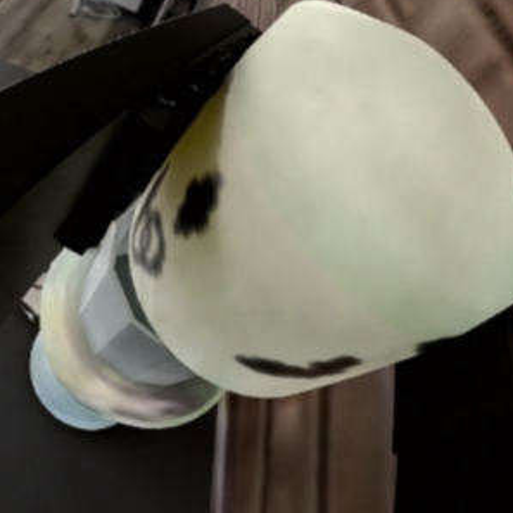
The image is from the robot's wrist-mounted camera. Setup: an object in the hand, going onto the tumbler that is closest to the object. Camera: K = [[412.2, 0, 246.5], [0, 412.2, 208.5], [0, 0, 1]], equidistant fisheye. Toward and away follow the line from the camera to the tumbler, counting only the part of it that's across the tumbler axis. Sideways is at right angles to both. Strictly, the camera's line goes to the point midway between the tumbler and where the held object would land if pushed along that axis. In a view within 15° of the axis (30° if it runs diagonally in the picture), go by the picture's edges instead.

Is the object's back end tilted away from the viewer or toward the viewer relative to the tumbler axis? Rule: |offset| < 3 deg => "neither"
neither
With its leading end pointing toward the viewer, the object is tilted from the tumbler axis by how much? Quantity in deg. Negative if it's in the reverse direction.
0
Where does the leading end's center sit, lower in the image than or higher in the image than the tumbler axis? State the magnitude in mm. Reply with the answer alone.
Lower, 8.0 mm
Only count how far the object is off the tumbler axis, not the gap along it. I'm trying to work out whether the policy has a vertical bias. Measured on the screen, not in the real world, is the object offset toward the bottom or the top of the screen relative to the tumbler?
Bottom
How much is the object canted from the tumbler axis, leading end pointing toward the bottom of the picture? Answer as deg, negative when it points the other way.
0
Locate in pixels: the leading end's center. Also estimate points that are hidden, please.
(259, 263)
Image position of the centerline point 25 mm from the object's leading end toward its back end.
(323, 215)
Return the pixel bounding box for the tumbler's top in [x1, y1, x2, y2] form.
[110, 182, 287, 363]
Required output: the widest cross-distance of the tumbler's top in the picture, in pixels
194 px
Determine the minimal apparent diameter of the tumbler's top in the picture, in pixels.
161 px
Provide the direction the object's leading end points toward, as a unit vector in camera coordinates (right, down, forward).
[-0.50, 0.48, 0.72]
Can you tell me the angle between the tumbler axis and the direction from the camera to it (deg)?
34 deg
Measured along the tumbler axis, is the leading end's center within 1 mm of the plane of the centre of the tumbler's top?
No
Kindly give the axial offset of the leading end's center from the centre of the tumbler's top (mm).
23.1 mm
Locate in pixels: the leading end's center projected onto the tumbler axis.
(246, 232)
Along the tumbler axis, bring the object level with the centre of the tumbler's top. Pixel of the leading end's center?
(217, 293)
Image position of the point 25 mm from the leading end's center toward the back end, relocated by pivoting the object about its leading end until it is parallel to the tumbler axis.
(324, 216)
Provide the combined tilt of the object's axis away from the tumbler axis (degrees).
1 deg
